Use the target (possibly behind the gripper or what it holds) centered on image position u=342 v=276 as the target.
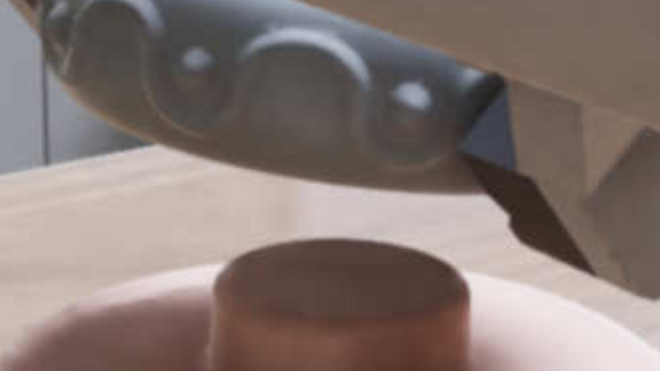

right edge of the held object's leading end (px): (617, 163)

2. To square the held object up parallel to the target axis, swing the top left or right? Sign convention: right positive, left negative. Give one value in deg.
-6

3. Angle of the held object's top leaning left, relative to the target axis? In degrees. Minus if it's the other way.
-6
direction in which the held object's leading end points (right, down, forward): [-0.14, 0.93, 0.34]
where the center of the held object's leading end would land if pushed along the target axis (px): (337, 263)
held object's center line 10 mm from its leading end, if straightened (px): (344, 26)
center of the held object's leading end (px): (341, 125)
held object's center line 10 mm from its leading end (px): (355, 25)

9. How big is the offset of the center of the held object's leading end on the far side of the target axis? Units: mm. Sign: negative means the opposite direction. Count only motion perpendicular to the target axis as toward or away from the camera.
3.7

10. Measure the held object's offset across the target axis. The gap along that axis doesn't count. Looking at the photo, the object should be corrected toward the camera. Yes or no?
Yes
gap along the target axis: 14.4 mm

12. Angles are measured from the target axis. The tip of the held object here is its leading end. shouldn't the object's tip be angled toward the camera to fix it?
no

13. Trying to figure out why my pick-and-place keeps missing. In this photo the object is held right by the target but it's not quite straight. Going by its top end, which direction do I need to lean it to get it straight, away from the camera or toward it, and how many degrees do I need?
Toward the camera, 4°
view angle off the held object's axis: 78°
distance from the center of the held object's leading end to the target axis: 3.7 mm
